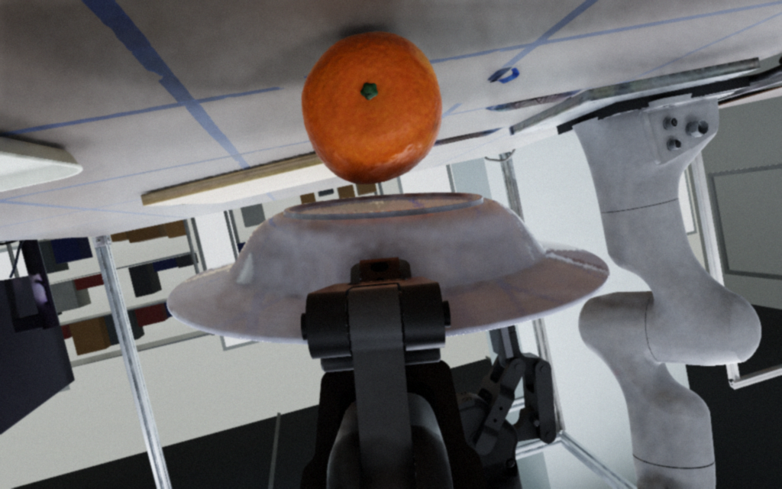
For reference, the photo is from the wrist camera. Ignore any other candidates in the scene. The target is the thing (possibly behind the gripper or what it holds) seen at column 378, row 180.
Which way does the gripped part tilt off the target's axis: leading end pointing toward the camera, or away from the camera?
Toward
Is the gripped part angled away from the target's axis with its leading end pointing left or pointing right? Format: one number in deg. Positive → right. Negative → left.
8
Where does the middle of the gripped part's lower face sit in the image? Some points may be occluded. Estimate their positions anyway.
[383, 201]
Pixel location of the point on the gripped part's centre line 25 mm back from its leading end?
[386, 248]
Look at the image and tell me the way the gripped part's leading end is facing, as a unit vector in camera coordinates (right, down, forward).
[-0.07, -0.98, -0.17]
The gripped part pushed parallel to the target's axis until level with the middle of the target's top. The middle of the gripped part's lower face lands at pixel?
[378, 179]
